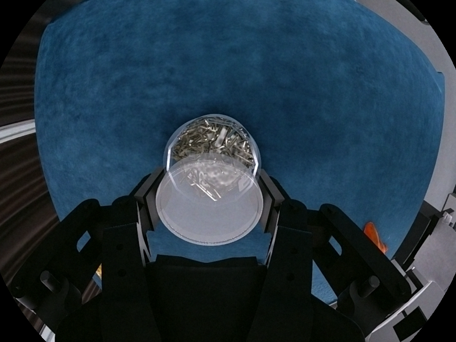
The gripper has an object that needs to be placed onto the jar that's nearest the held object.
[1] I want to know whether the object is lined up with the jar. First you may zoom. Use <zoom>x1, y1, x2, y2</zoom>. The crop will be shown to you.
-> <zoom>60, 40, 310, 290</zoom>
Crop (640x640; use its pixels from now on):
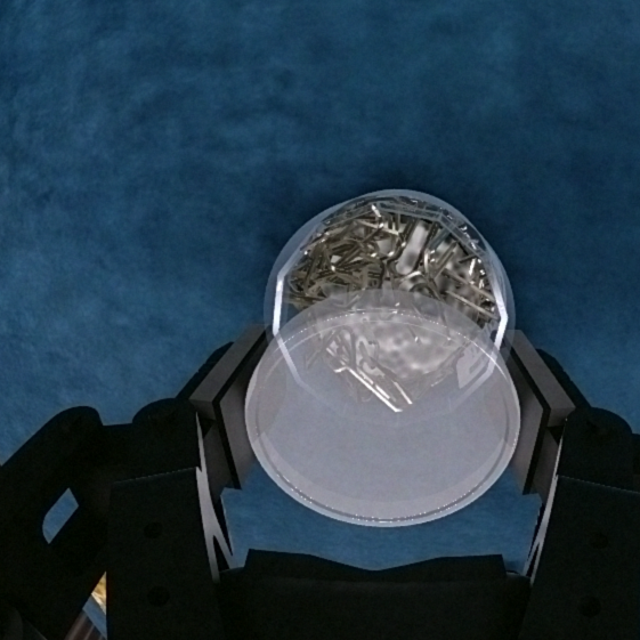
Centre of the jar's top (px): [387, 324]
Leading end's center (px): [382, 413]
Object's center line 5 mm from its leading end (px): [381, 427]
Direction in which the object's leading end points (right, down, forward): [-0.06, -0.43, 0.90]
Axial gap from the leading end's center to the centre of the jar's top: 4.4 mm
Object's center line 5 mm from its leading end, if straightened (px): [380, 425]
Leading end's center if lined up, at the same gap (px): [385, 332]
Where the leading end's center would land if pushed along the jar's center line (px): [384, 403]
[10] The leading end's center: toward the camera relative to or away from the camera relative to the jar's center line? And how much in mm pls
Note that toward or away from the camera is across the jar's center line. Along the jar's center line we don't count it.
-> Away, 18.7 mm
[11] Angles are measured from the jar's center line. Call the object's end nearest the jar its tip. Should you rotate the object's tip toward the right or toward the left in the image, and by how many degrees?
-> Toward the right, 4°
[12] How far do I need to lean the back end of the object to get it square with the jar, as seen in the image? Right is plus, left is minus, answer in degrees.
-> -4°
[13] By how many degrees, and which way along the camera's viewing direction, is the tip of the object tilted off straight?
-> 4° toward the camera
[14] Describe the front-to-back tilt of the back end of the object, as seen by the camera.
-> Leaning away from the camera
